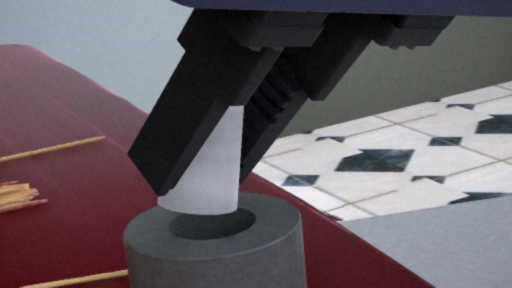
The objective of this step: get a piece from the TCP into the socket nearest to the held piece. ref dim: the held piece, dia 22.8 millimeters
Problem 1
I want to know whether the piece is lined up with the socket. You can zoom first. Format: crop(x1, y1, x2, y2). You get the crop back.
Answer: crop(130, 58, 360, 288)
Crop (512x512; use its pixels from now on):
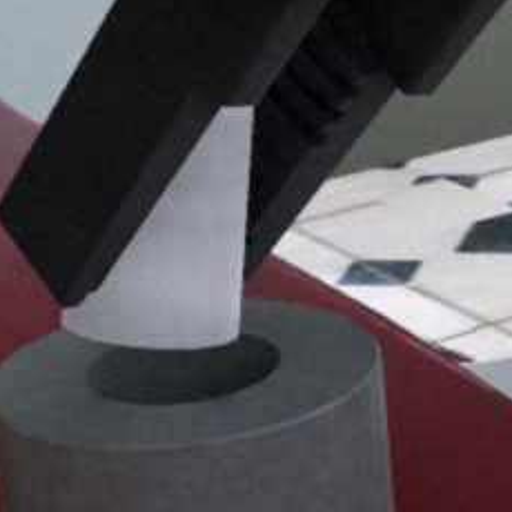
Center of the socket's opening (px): (182, 366)
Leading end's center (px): (149, 327)
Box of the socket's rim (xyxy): [84, 330, 280, 405]
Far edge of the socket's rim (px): (178, 331)
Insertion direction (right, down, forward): [0.09, 0.95, 0.30]
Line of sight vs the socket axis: 69.1°
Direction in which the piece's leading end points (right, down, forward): [-0.09, 0.98, 0.17]
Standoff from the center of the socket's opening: 9.0 mm
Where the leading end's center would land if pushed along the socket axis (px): (157, 393)
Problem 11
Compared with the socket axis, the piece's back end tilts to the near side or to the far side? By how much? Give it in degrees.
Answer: 6.8° to the far side
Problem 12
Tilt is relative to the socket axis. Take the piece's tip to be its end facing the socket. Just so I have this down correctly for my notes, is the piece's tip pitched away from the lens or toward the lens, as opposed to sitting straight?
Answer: Toward
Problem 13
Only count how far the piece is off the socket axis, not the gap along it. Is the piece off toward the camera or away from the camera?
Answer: toward the camera
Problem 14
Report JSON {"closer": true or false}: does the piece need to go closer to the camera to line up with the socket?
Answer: {"closer": false}
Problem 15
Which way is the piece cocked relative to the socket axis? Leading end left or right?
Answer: Left
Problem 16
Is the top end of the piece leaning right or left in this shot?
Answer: Right.
